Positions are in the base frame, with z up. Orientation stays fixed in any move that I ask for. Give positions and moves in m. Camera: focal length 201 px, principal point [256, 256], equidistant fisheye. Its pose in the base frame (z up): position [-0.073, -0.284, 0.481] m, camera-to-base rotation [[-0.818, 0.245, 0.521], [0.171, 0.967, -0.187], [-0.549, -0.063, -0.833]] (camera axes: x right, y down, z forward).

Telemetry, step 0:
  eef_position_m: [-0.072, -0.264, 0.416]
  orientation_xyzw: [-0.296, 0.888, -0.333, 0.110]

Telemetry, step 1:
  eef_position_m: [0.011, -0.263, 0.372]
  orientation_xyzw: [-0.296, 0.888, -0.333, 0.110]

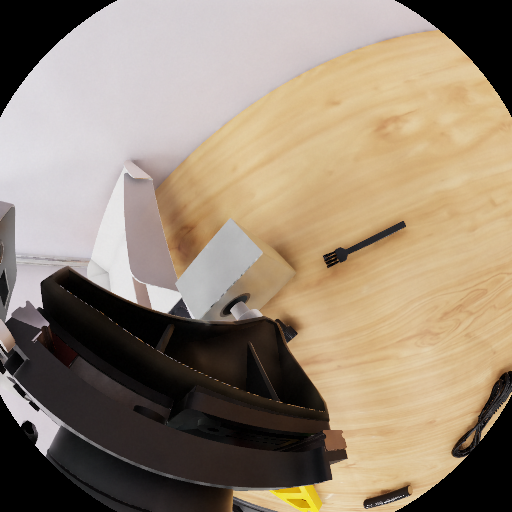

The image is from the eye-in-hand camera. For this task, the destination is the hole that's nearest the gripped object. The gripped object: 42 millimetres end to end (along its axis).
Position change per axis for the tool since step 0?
[0.083, 0.001, -0.044]
